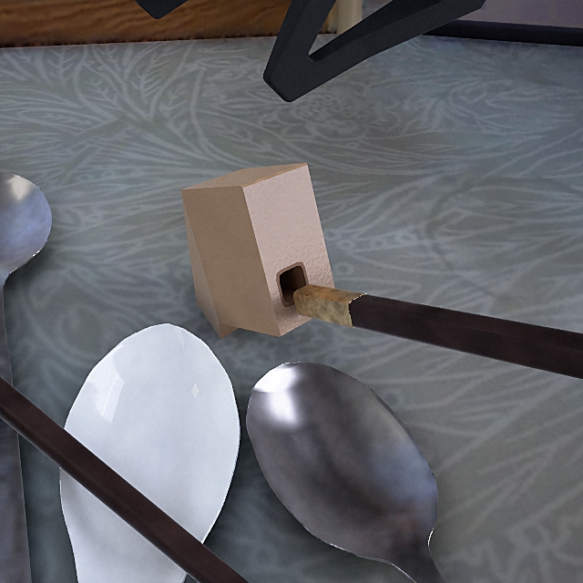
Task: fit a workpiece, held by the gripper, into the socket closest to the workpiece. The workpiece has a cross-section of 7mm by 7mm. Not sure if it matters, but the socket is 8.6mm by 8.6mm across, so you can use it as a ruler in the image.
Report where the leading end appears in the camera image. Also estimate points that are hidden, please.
x=302, y=299
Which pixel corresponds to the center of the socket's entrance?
x=293, y=284
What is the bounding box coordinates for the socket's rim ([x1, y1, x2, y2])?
[277, 263, 308, 305]
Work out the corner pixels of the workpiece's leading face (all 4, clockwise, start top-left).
x=289, y=292, x=309, y=281, x=315, y=305, x=295, y=316
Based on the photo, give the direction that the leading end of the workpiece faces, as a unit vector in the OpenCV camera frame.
[-0.61, -0.12, 0.79]
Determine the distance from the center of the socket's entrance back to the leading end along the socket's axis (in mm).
2
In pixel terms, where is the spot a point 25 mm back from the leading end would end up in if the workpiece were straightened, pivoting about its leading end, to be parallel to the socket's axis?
x=373, y=309
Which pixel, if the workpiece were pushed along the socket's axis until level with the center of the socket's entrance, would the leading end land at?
x=298, y=298
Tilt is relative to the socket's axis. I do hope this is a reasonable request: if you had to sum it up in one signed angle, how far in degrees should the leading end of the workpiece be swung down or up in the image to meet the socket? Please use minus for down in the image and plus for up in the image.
-1.9°
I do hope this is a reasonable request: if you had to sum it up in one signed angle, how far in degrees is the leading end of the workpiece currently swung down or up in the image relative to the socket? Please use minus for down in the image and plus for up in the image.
+1.9°
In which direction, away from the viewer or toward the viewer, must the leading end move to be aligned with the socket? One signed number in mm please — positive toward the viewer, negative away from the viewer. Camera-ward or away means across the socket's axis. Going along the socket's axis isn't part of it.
2
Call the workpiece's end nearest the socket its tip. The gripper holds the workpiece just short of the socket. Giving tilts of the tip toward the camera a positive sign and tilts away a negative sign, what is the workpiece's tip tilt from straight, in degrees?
-2.4°
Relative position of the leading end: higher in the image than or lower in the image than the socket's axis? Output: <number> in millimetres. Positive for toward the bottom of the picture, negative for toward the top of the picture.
4
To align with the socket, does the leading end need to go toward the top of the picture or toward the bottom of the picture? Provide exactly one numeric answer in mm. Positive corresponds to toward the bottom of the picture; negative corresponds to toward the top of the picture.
-4
